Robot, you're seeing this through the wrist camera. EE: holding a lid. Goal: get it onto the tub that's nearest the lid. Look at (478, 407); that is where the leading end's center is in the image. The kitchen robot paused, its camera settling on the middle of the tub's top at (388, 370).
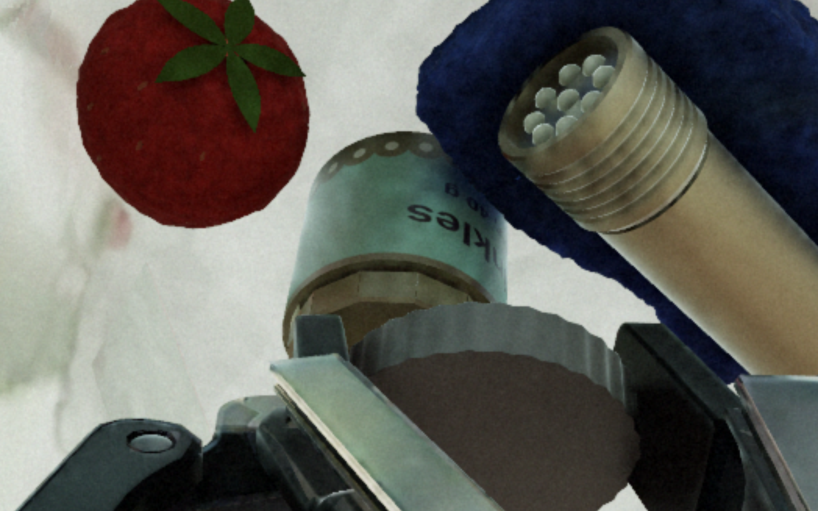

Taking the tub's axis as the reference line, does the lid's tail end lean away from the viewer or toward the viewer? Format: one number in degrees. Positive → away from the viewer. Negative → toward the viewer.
-0.2
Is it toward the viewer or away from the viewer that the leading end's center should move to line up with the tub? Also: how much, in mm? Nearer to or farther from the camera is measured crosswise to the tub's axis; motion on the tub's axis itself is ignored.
26.6 mm away
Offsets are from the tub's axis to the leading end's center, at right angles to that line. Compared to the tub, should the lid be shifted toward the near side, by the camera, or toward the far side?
Toward the far side, 26.6 mm.
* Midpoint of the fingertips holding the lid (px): (469, 369)
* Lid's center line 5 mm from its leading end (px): (477, 431)
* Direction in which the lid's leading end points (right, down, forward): [0.16, -0.77, 0.62]
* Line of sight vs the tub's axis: 48.9 degrees
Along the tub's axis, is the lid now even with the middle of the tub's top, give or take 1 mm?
No
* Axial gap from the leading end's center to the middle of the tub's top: 29.8 mm
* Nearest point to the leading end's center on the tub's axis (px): (375, 490)
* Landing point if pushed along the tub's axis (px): (483, 280)
